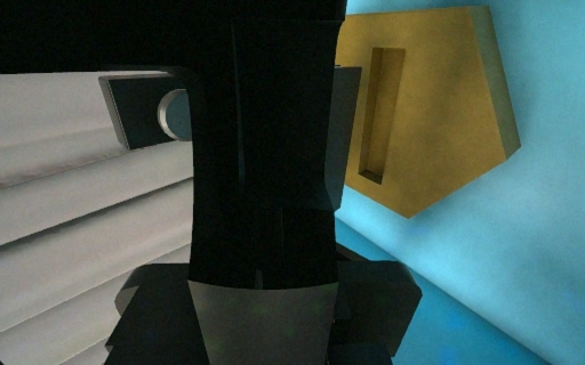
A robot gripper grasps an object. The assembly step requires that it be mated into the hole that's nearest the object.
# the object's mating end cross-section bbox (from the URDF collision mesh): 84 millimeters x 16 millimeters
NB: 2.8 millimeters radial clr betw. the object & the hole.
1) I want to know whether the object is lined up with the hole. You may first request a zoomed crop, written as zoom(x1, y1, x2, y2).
zoom(110, 0, 470, 360)
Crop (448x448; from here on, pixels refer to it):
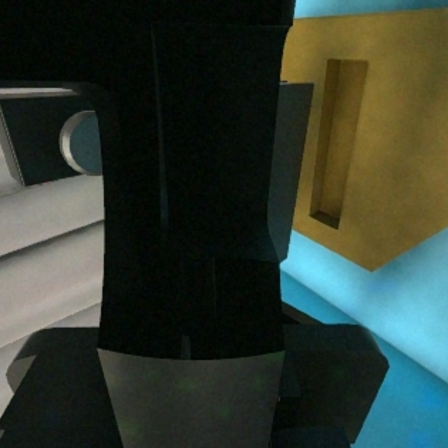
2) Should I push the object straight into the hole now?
No. Tilt the object's back end 11 degrees farther from the camera, pivoting on its leading end. Move the object 2.2 mm up in the image. Then slide it straight in.
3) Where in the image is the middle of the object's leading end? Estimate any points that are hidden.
(284, 179)
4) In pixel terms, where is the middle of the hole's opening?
(333, 153)
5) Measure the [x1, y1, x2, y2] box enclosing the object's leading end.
[263, 79, 315, 258]
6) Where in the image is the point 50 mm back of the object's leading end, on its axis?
(208, 210)
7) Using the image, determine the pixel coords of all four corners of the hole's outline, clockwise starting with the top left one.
(327, 58), (369, 60), (337, 230), (309, 216)
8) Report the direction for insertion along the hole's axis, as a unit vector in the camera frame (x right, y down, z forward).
[0.78, -0.38, 0.49]
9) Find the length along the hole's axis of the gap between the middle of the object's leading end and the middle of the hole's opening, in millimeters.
39.3 mm
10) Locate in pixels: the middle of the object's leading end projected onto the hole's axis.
(282, 174)
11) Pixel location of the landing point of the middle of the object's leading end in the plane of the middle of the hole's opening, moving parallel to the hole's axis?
(335, 157)
